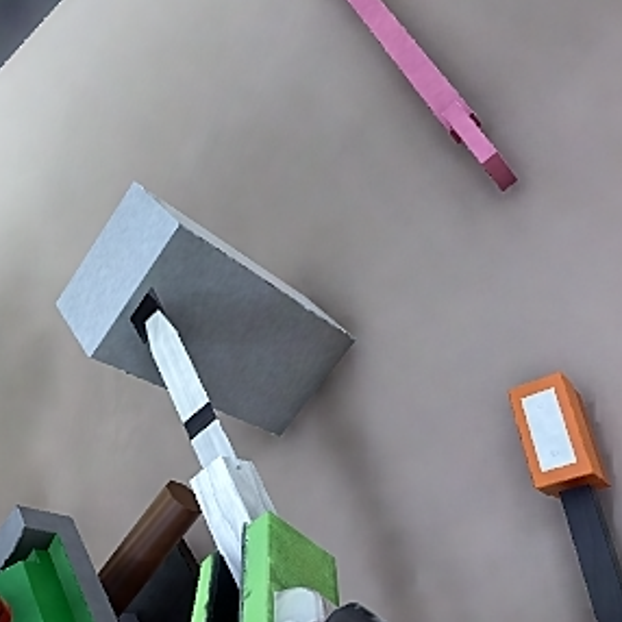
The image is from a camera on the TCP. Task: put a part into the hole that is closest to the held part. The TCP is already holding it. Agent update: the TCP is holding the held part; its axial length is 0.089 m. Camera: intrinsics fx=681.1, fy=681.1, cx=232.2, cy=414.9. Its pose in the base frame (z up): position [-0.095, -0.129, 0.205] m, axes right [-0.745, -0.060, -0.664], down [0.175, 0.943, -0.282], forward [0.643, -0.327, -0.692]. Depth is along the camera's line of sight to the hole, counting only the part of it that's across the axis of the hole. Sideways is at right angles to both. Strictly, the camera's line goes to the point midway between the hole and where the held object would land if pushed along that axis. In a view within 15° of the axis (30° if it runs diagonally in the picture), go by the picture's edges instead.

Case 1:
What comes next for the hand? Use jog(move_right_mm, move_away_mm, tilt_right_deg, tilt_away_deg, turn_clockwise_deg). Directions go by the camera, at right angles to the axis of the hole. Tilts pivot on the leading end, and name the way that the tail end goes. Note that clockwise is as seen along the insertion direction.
jog(-0.5, 0.1, 11, -14, 0)
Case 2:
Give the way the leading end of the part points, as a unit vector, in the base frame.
[0.45, -0.88, 0.16]
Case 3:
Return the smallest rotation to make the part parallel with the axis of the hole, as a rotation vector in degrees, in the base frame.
[7, 6, 16]
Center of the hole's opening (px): (148, 316)
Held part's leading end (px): (153, 320)
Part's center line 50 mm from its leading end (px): (215, 454)
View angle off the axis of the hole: 37 degrees
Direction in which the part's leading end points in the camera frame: [-0.39, -0.79, 0.47]
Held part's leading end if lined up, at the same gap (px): (152, 321)
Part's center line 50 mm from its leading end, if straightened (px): (229, 413)
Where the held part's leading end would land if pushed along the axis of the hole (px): (149, 315)
